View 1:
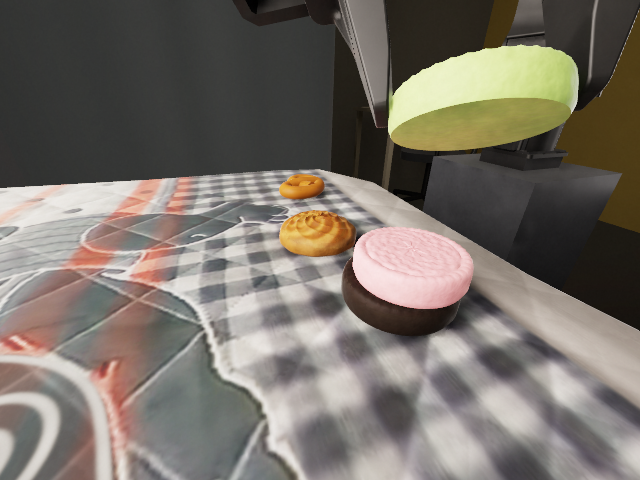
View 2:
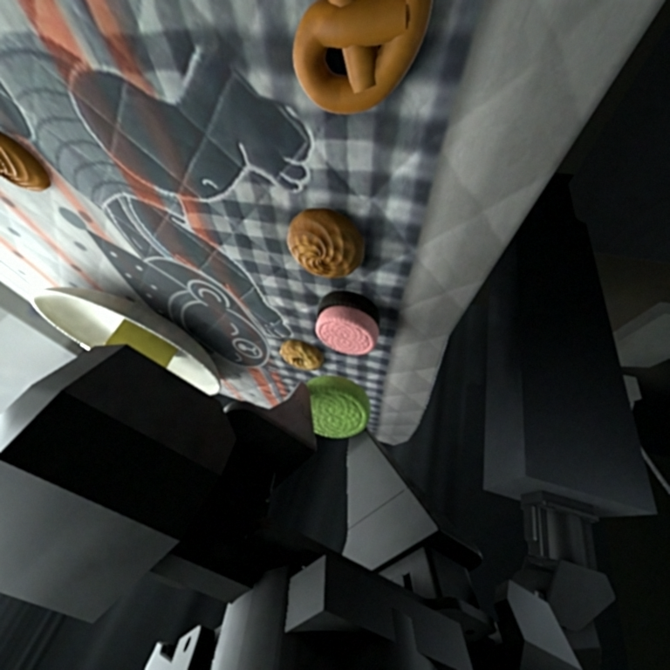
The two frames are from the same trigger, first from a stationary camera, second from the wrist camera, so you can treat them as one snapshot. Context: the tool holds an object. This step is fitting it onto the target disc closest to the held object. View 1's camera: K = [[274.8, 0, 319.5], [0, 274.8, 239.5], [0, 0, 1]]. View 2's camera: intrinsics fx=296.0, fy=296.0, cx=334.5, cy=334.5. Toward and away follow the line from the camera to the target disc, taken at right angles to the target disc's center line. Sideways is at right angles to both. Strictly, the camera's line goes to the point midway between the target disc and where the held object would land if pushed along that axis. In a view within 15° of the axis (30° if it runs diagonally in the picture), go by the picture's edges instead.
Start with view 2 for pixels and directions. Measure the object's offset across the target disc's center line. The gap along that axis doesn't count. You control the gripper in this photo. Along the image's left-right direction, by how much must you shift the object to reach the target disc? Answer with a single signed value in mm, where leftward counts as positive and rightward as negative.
+6 mm
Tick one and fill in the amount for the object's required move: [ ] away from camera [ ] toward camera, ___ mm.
Toward camera, 6 mm
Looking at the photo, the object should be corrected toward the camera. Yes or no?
Yes
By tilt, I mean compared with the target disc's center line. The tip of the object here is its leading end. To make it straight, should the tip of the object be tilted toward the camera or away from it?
The tip should be tilted 23.1° toward the camera.
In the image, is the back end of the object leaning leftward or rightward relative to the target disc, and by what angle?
Rightward, 4.0°
